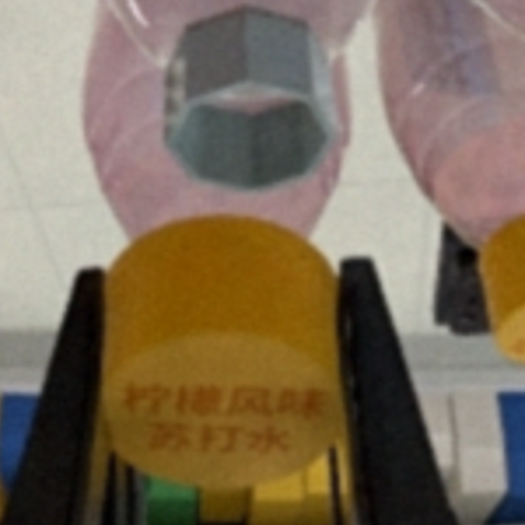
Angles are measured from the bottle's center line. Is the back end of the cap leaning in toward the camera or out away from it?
toward

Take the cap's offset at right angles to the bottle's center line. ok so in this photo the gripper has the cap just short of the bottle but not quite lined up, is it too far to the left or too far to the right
too far to the left

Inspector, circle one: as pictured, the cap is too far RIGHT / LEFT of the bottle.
Left

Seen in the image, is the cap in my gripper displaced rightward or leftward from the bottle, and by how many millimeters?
Leftward, 5 mm

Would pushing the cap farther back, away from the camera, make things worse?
No
